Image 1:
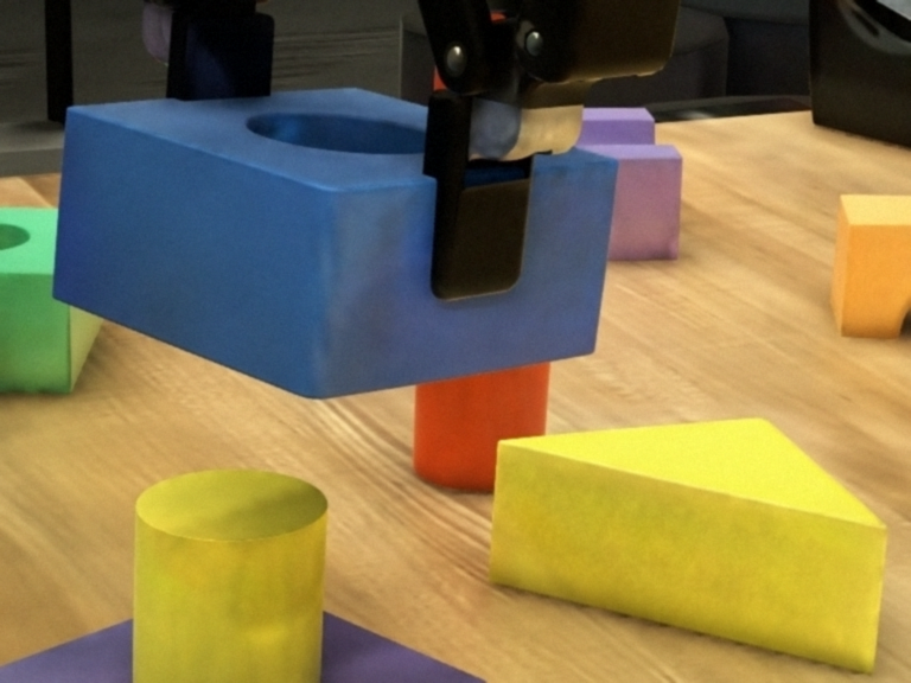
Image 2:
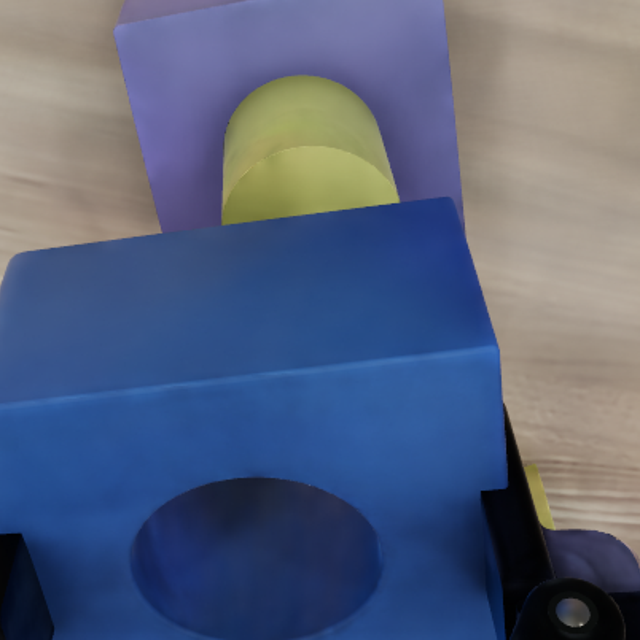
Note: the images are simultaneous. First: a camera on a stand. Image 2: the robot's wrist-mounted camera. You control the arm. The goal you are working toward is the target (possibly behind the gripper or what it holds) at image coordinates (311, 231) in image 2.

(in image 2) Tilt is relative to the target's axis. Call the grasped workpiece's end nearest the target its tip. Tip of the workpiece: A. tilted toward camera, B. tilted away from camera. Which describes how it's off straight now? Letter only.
A
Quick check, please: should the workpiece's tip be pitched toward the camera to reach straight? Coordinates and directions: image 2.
No
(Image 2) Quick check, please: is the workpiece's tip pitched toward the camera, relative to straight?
Yes
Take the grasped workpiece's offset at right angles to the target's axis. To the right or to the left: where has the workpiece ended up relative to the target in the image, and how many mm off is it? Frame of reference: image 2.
To the left, 12.6 mm
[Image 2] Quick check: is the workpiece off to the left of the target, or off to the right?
It's off to the left.
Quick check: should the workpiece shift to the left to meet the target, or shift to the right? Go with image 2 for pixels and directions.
It should shift to the right.
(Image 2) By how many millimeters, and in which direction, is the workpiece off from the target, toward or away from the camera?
13.2 mm away from the camera
